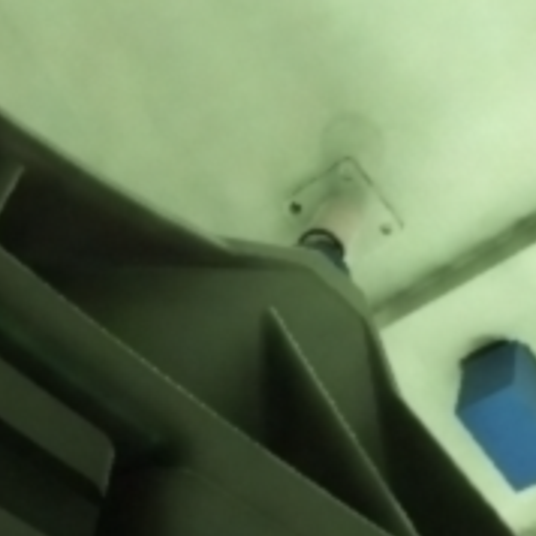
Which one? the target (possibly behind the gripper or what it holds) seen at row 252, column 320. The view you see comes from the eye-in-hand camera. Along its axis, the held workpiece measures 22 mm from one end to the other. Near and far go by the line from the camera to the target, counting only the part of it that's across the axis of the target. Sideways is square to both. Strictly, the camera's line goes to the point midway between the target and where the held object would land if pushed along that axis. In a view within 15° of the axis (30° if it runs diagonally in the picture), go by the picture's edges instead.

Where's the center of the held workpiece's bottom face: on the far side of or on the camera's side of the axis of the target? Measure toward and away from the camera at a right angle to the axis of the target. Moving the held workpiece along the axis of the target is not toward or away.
Far side

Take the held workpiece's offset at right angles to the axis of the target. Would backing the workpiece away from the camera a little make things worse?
Yes

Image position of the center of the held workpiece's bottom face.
[311, 280]

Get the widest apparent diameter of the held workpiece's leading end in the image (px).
84

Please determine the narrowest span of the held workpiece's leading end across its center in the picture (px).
76

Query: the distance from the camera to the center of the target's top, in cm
14.2 cm

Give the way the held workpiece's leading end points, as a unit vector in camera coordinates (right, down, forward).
[0.24, -0.28, 0.93]

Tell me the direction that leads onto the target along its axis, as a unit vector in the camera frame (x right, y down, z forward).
[0.28, -0.38, 0.88]

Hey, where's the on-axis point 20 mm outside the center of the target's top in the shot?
[286, 309]

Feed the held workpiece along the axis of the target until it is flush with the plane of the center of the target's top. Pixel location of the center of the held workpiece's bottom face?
[315, 273]
